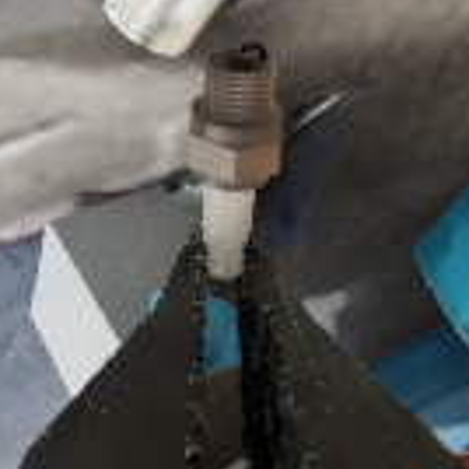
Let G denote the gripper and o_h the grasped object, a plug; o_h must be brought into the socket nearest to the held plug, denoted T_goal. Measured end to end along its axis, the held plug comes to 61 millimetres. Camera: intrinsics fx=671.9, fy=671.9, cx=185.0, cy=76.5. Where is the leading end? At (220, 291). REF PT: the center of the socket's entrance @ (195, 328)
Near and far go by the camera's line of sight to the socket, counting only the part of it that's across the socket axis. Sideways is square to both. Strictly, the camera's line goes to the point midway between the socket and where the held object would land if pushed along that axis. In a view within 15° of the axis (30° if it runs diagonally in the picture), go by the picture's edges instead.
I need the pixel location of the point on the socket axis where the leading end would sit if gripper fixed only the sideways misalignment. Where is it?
(218, 273)
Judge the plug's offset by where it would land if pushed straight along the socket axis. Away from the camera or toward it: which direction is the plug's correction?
Away from the camera.
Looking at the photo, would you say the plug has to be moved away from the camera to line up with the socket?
Yes
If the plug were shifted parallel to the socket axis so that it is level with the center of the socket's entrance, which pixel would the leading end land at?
(196, 345)
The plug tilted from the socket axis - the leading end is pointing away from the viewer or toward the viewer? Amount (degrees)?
9 degrees toward
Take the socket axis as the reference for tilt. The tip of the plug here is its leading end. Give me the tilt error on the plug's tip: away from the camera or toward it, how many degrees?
Toward the camera, 9°
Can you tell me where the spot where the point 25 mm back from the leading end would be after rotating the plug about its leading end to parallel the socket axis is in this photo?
(252, 219)
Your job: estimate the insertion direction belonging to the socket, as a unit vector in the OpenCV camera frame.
[-0.23, 0.78, 0.58]
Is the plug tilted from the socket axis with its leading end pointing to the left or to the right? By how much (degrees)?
15 degrees right
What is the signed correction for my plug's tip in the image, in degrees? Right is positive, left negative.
-15°
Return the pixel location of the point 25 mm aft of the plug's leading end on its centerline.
(228, 199)
